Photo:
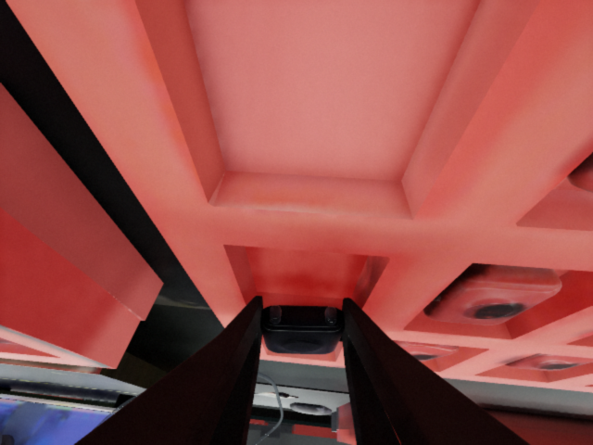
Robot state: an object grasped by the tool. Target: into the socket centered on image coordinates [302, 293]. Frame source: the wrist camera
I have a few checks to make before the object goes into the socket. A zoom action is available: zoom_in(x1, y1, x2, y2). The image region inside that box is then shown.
zoom_in(130, 130, 420, 420)
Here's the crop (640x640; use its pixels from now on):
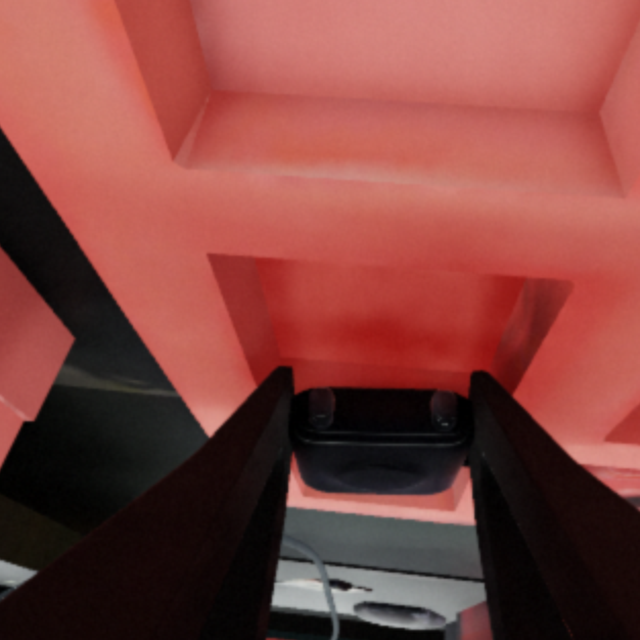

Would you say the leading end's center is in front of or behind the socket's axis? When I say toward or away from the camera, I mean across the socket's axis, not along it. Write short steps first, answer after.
Leading end at (379, 425), socket at (381, 362)
Gap along the axis ≈ 1.4 mm
Pushed straight in, it lands at (380, 418)
Its miss has a component of 55.6 px away from the viewer
Scale that way ≈ 1.99 px/mm
Offset = 55.6 / 1.99 = 27.9 mm
Answer: Behind
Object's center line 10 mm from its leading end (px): (379, 477)
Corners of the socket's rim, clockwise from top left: (202, 249), (578, 278), (493, 432), (265, 411)
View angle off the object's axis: 71 degrees
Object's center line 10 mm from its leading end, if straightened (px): (375, 477)
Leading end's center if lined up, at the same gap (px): (381, 370)
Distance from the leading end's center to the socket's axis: 27.9 mm
